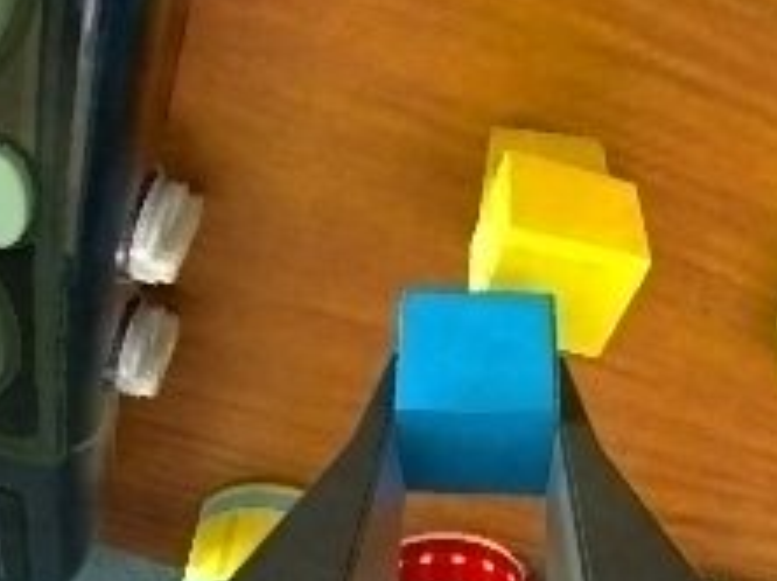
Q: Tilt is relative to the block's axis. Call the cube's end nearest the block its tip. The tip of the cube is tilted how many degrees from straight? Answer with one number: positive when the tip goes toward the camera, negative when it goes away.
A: +6°

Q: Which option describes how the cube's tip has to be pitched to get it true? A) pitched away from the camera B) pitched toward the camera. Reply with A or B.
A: A

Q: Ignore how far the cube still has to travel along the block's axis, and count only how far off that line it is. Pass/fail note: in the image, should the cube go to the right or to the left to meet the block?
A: To the right

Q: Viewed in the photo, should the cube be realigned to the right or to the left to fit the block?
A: Right

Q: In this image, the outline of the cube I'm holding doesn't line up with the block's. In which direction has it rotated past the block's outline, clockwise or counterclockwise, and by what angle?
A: Counterclockwise, 15°.

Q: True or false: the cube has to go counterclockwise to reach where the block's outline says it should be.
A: False.

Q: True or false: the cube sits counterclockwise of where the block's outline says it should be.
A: True.

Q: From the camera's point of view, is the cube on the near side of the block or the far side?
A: The far side.

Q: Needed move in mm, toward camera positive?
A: 4.9 mm

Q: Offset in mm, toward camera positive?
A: -4.9 mm
